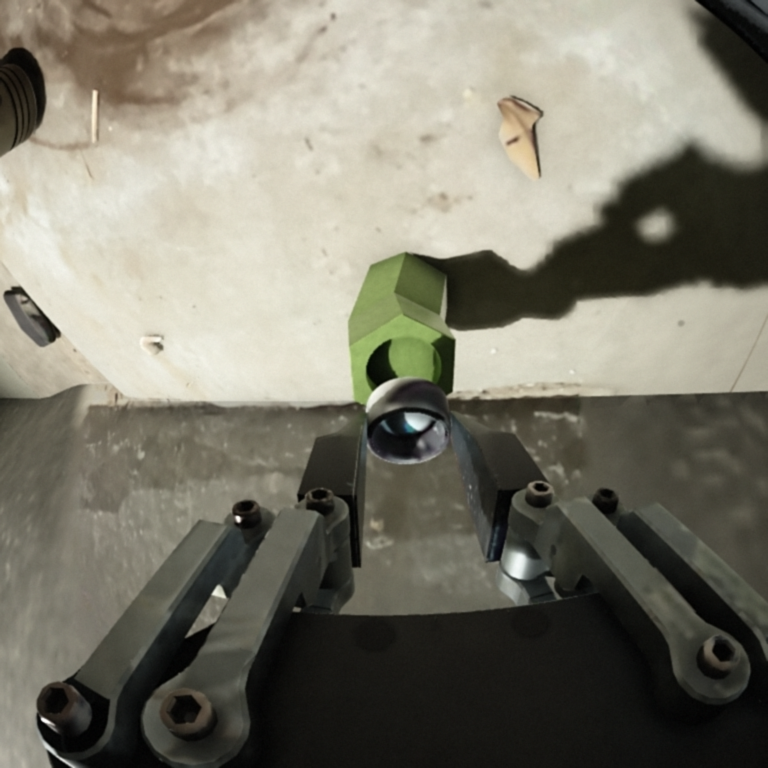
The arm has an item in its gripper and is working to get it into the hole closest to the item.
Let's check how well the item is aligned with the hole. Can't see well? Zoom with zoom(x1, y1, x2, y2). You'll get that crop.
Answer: zoom(320, 300, 470, 450)
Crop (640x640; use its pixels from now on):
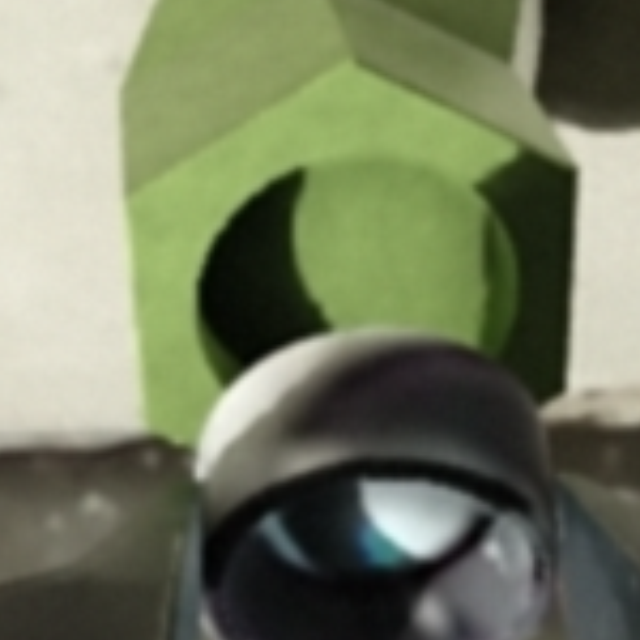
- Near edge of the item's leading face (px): [330, 326]
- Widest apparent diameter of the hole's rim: 327 px
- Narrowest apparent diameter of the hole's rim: 283 px
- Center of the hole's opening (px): [358, 304]
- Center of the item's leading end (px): [372, 453]
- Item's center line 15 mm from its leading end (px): [382, 587]
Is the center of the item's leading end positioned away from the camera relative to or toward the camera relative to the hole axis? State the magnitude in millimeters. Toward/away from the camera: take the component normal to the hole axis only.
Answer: Away, 4.6 mm
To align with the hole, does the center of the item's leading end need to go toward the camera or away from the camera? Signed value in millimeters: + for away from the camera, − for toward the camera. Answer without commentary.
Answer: -4.6
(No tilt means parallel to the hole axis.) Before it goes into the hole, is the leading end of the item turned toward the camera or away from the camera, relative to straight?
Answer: toward
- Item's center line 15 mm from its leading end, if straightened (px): [400, 557]
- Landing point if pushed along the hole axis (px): [344, 352]
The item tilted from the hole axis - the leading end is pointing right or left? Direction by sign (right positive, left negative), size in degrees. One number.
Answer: 7.8
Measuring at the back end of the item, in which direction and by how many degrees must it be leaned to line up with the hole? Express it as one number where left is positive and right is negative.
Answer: -7.8°
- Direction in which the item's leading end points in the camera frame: [-0.01, -0.67, 0.74]
